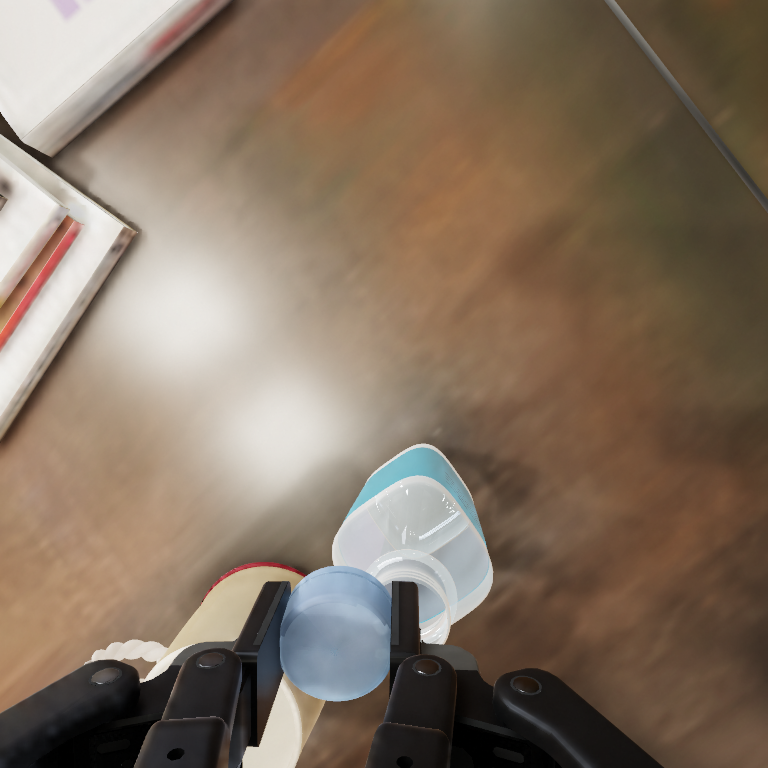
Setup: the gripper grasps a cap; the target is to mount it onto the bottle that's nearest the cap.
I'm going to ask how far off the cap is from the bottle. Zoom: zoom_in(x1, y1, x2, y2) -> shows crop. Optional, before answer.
zoom_in(200, 408, 560, 768)
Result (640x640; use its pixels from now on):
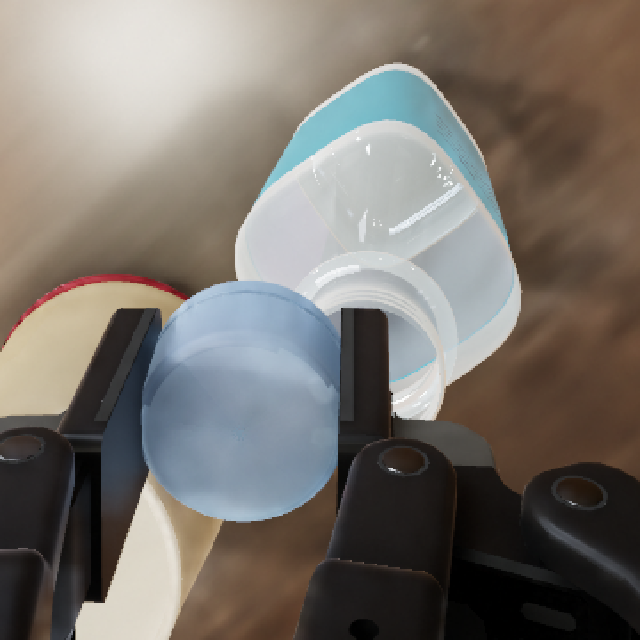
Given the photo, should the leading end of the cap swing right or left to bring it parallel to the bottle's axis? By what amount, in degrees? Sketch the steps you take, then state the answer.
Leading end at (250, 369)
10 mm back along its center line: (244, 407)
If it were straight, that would be at (239, 399)
The difference has a component of 6.7 px right
At about 6.73 px/mm, that's 6.7 / 6.73 = 1.0 mm
Its tail end leans asin(1.0 / 10) = 6° that way, so its leading end points left
Final answer: right, 6°
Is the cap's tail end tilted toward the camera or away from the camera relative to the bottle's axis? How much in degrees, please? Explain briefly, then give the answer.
If it were straight, the cap would be seen about 26° from end-on
It's seen about 32° from end-on
Its tail end leans 32 - 26 = 6° away from the camera, so its leading end points toward the camera
Final answer: away, 6°
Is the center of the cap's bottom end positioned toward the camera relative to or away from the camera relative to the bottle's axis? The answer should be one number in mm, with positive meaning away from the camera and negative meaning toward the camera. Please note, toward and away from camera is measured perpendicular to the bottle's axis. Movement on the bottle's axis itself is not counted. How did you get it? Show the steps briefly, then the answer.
Leading end at (250, 369), bottle at (364, 379)
Gap along the axis ≈ 10.4 mm
Pushed straight on, it lands at (260, 341)
Its miss has a component of 9.8 px toward the camera
Scale that way ≈ 5.81 px/mm
Offset = 9.8 / 5.81 = 1.7 mm
Final answer: -1.7
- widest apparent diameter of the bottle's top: 163 px
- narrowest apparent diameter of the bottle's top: 154 px
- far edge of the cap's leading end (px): (230, 455)
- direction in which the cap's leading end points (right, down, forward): [0.02, -0.17, 0.99]
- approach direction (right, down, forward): [0.09, -0.04, 1.00]
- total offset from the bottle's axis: 18.5 mm
